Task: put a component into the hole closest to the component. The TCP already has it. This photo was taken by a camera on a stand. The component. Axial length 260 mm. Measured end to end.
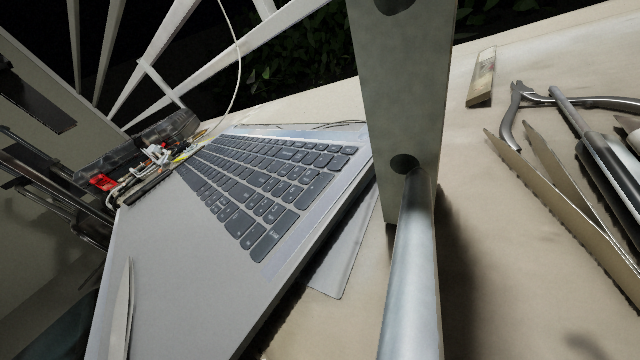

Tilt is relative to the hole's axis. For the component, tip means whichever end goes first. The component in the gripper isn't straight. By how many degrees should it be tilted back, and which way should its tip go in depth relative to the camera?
20°, tip toward the camera

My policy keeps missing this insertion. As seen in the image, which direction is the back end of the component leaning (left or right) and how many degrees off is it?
Right, 2 degrees

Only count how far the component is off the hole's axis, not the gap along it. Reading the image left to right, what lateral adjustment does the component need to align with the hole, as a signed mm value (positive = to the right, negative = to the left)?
-5.0 mm

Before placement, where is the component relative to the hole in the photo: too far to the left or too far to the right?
It's too far to the right.
